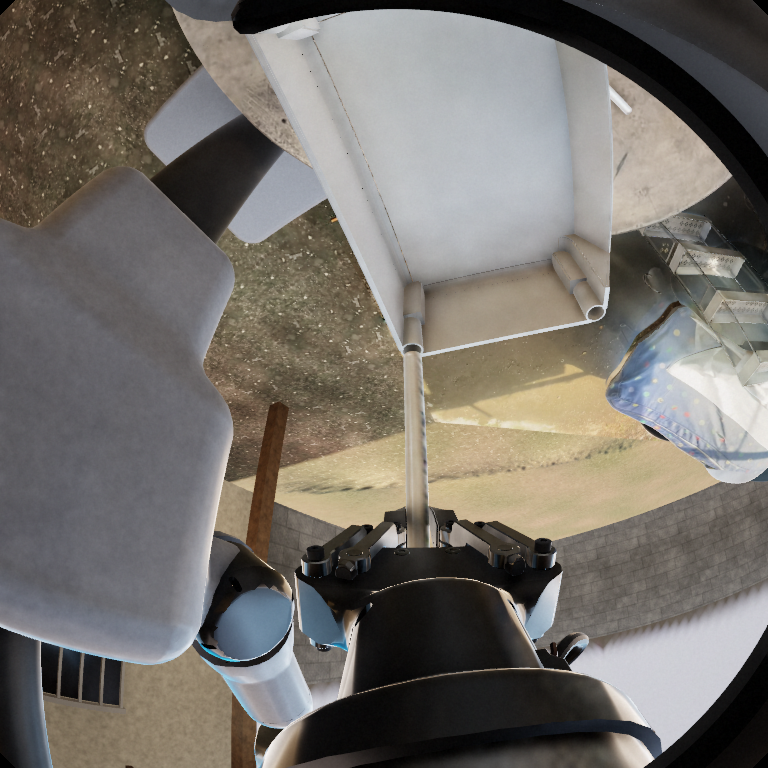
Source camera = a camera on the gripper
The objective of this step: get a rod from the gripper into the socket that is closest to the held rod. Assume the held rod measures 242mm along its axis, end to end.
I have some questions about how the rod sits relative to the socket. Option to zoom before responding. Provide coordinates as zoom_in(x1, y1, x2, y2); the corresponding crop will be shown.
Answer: zoom_in(350, 320, 450, 420)
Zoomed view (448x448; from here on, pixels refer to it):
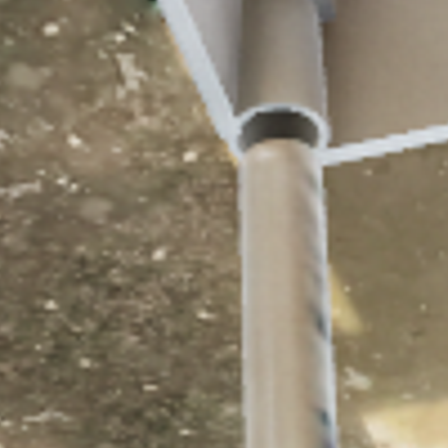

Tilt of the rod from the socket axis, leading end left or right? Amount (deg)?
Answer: 0.7° right

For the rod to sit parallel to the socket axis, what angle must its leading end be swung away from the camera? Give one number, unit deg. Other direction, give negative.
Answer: 3.7

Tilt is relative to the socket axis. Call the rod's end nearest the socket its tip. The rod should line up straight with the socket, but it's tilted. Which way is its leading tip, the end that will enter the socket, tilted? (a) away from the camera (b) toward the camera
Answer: b
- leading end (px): (280, 163)
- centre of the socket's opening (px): (278, 138)
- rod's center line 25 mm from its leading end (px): (285, 284)
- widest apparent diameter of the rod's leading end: 82 px
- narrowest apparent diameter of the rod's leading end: 50 px
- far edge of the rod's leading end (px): (281, 188)
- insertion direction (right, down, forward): [0.01, -0.80, 0.60]
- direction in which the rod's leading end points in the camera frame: [0.01, -0.83, 0.55]
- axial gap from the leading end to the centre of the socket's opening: 9.5 mm
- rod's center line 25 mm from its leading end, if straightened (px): (286, 278)
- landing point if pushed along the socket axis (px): (277, 123)
